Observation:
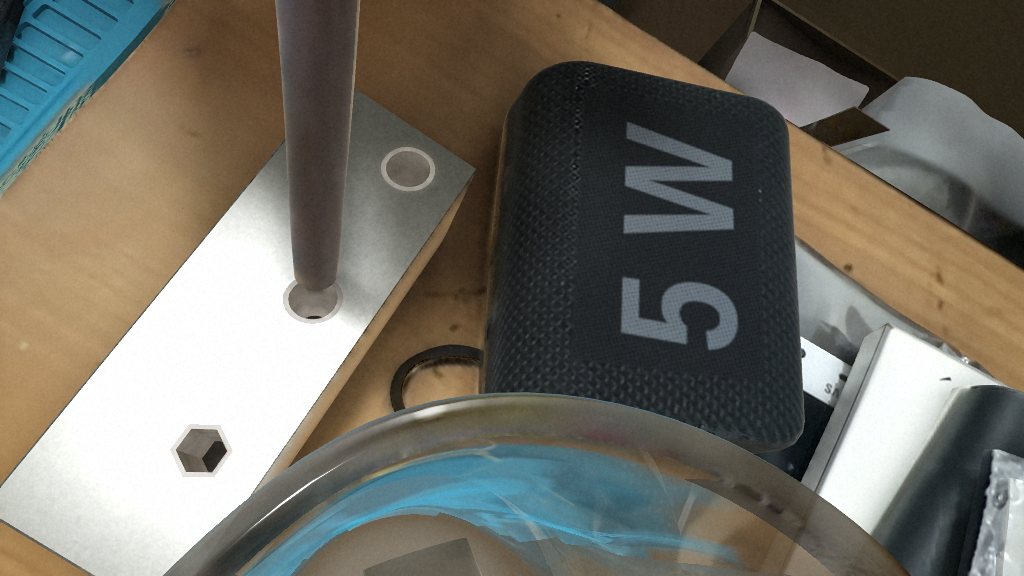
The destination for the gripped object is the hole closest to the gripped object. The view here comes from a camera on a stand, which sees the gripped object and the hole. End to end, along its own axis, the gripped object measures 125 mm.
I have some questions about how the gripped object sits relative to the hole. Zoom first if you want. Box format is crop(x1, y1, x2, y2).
crop(250, 220, 380, 350)
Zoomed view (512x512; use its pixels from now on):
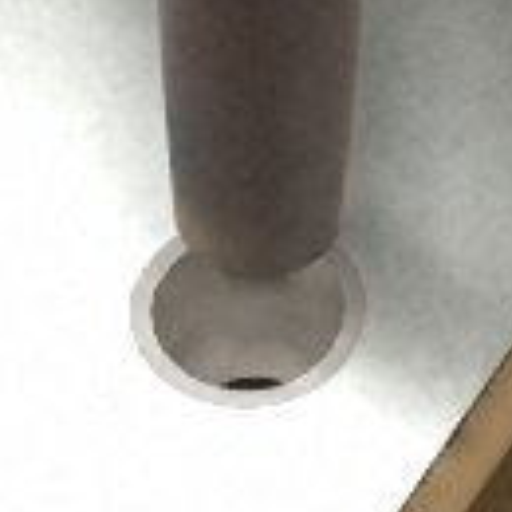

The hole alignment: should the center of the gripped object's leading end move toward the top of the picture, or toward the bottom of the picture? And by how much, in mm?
4.3 mm down

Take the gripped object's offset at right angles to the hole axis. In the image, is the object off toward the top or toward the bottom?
Top

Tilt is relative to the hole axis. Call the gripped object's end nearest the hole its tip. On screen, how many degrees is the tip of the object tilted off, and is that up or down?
3°, down

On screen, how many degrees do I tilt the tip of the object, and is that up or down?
3°, up

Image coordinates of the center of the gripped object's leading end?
(260, 216)

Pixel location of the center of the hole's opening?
(248, 308)

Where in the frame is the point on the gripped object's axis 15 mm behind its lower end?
(260, 104)

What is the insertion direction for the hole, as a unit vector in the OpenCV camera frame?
[-0.24, 0.26, 0.94]

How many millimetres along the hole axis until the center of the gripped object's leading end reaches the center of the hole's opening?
Can't tell exactly from nearly end-on: about 0 to 15 mm. A side view would settle it.

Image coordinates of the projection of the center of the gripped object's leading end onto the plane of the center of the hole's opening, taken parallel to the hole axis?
(260, 223)
